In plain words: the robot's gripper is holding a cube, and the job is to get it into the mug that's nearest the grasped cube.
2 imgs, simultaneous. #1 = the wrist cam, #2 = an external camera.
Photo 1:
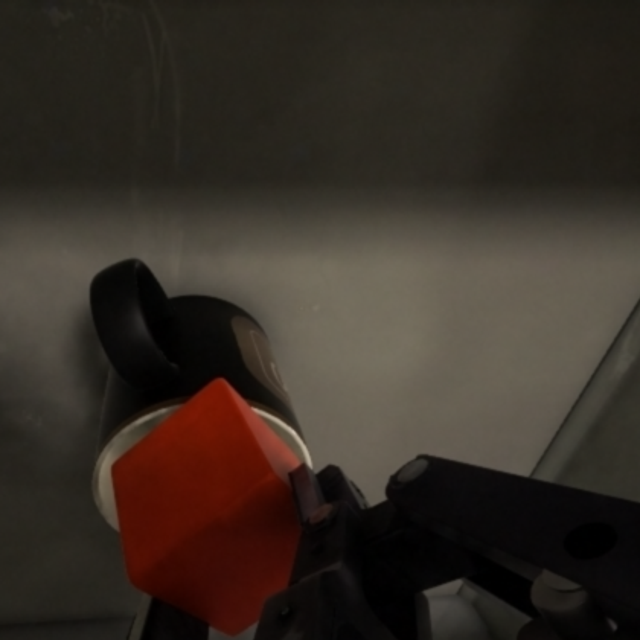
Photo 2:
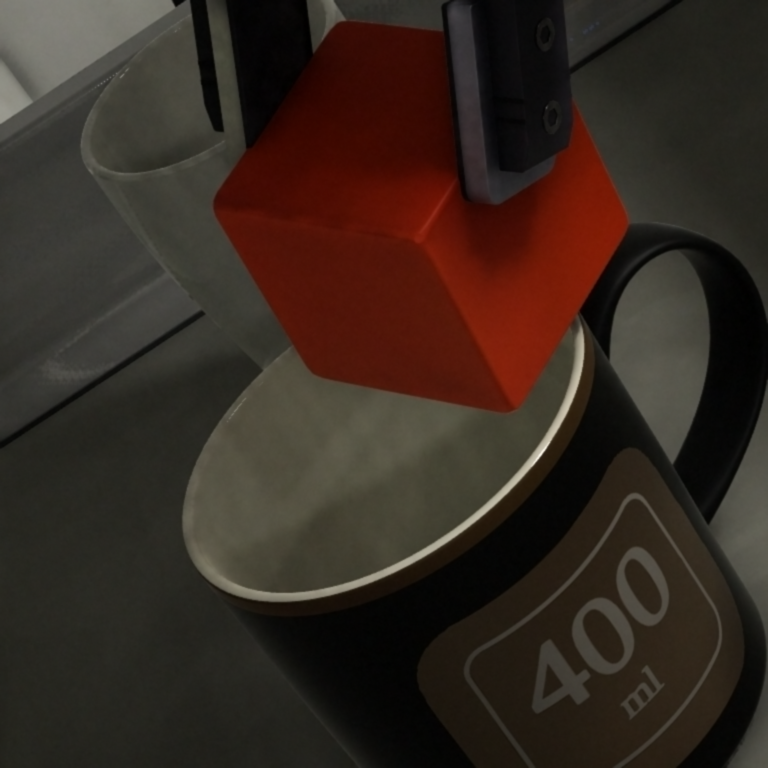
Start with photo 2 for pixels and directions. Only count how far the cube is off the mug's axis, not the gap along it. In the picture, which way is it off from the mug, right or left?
right
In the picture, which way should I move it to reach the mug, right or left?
left
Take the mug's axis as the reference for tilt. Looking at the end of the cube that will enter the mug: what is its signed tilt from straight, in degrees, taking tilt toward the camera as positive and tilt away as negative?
-11°
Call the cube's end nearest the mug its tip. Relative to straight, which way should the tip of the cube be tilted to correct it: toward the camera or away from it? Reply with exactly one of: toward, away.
toward
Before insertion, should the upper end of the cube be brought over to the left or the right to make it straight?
left
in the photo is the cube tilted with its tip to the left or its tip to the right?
left
